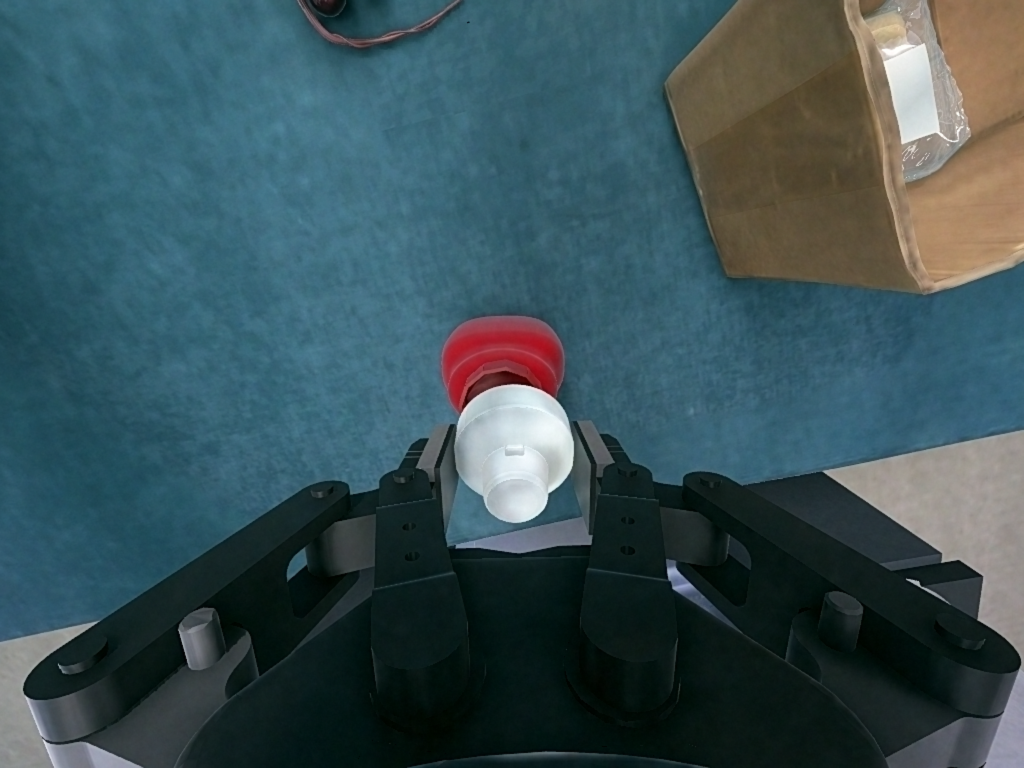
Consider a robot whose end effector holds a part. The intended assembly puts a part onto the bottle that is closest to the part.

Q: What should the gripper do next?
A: Swing the part's rear end 12.3° towards the camera, pivoting on its leading end. Shift the part 3.9 mm left and 2.9 mm towards the camera. Then push it straight on.
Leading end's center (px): (513, 432)
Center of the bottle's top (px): (502, 409)
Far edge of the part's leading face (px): (513, 476)
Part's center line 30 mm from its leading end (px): (515, 488)
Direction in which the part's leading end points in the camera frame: [-0.02, -0.48, 0.88]
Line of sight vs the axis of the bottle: 19.7°
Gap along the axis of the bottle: 17.3 mm
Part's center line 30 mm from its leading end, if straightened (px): (515, 471)
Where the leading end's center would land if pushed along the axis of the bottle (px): (512, 416)
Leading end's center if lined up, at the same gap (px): (502, 425)
